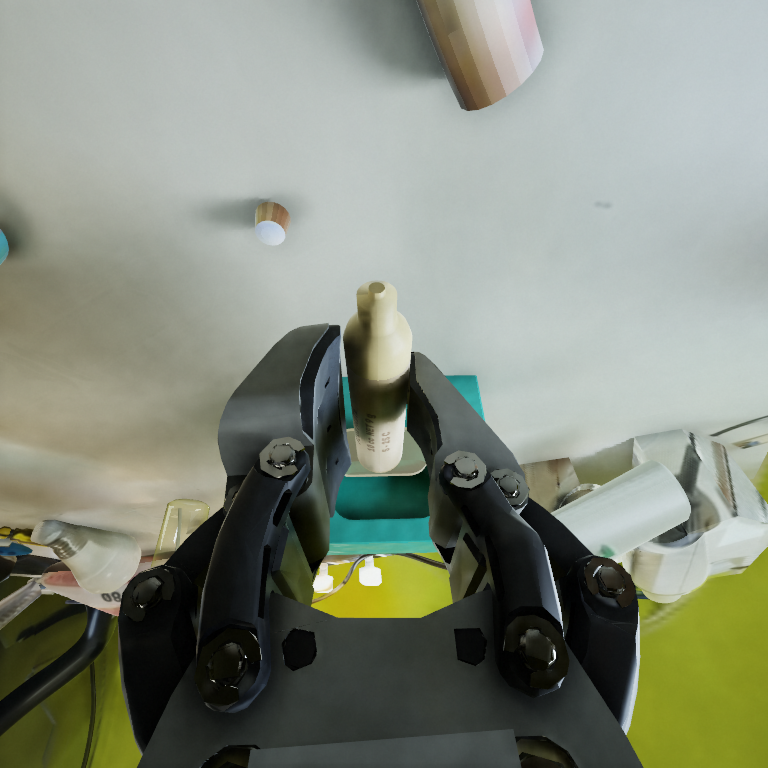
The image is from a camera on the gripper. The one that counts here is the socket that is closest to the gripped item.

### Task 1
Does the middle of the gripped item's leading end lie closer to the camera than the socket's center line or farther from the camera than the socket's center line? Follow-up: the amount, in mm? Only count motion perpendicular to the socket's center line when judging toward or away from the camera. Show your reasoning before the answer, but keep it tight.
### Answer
Leading end at (379, 452), socket at (386, 488)
Gap along the axis ≈ 1.0 mm
Pushed straight in, it lands at (379, 453)
Its miss has a component of 35.2 px farther from the camera
Scale that way ≈ 2.37 px/mm
Offset = 35.2 / 2.37 = 14.9 mm
Answer: 14.9 mm farther
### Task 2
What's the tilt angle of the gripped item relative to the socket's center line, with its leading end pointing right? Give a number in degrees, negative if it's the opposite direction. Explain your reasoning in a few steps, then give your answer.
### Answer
Leading end at (379, 452)
50 mm back along its center line: (378, 382)
If it were straight, that would be at (378, 382)
The difference has a component of 0.2 px left
At about 3.26 px/mm, that's 0.2 / 3.26 = 0.1 mm
Its tail end leans asin(0.1 / 50) = 0° that way
Answer: 0
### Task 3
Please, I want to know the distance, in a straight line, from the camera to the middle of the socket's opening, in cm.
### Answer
16.3 cm
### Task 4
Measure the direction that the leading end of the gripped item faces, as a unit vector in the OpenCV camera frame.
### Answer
[0.00, 0.57, 0.82]
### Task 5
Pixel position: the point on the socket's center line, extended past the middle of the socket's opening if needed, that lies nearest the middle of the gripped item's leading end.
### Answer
(386, 487)
